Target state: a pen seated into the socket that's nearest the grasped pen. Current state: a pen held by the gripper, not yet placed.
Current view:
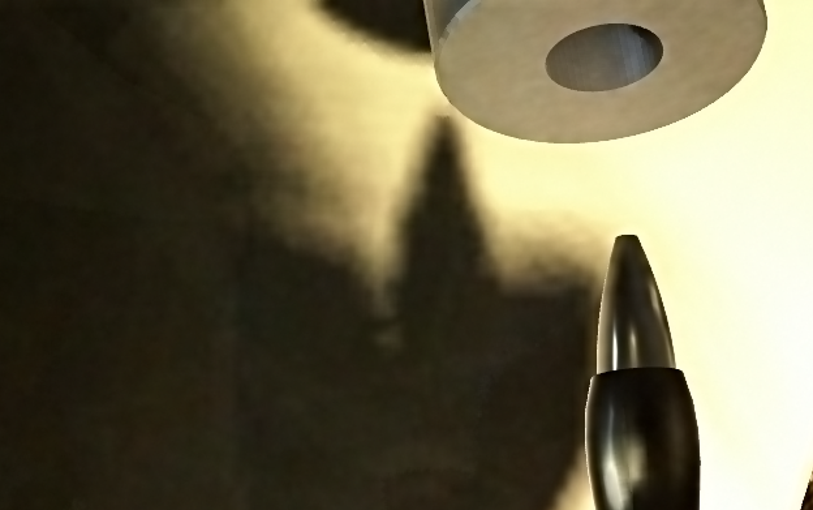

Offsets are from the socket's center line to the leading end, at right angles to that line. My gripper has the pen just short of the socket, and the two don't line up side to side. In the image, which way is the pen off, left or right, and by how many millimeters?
Left, 1.4 mm
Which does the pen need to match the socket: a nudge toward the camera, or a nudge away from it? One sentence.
It needs a nudge toward the camera.
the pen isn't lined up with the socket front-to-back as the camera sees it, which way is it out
back, away from the camera
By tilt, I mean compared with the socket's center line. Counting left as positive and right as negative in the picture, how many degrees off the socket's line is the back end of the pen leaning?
7°
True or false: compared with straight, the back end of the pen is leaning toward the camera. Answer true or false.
false
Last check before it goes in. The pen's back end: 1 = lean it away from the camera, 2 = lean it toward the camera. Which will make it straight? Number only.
2
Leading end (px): (626, 234)
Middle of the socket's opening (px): (604, 58)
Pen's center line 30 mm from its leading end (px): (645, 491)
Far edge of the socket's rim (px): (610, 90)
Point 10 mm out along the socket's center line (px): (619, 137)
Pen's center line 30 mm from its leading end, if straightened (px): (673, 480)
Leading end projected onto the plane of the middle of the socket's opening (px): (598, 88)
